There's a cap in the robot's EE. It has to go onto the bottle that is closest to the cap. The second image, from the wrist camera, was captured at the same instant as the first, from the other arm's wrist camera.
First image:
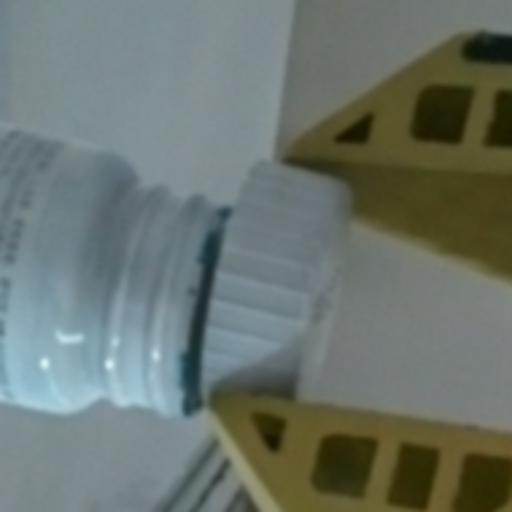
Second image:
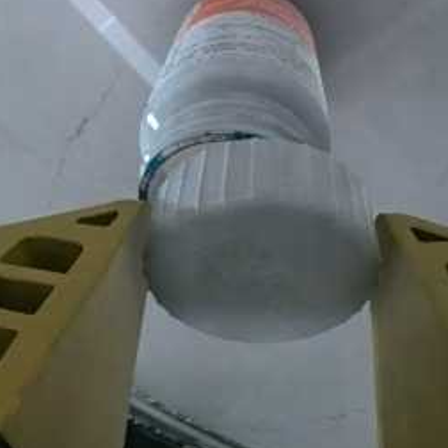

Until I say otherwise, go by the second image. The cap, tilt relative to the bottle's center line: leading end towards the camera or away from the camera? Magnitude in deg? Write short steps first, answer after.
If it were straight, the cap would be seen about 43° from end-on
It's seen about 45° from end-on
Its rear end leans 45 - 43 = 2° away from the camera, so its leading end points towards the camera
Final answer: towards, 2 deg
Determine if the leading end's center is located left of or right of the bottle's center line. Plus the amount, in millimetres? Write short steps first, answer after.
Leading end at (262, 223), bottle at (228, 209)
Gap along the axis ≈ 1.0 mm
Pushed straight on, it lands at (262, 220)
Its miss has a component of 34.6 px right
Scale that way ≈ 5.2 px/mm
Offset = 34.6 / 5.2 = 6.7 mm
Final answer: right, 6.7 mm
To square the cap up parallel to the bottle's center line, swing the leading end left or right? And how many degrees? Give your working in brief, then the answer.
Leading end at (262, 223)
10 mm back along its center line: (261, 262)
If it were straight, that would be at (261, 261)
The difference has a component of 0.5 px right
At about 5.63 px/mm, that's 0.5 / 5.63 = 0.1 mm
Its rear end leans asin(0.1 / 10) = 1° that way, so its leading end points left
Final answer: right, 1 deg
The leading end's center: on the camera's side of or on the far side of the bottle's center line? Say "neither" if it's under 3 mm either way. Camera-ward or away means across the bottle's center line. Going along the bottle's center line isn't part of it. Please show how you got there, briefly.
The second image: leading end at (262, 223), bottle at (228, 209)
The first image: leading end at (233, 284), bottle at (215, 312)
Let g be the gap along the axis, d the offset away from the second image's camera, and s the offset to the right in the second image
s ≈ 6.6 mm
In the second image it looks 2.1 mm out along the axis: 0.66 g + 0.75 d - 0.04 s = 2.1
In the first image it looks 1.9 mm out along the axis: 0.98 g + 0.18 d + 0.07 s = 1.9
Solving: g = 1.1 mm, d = 2.2 mm
Final answer: neither
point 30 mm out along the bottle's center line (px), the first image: (395, 355)
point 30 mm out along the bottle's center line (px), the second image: (214, 337)
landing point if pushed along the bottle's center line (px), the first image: (227, 282)
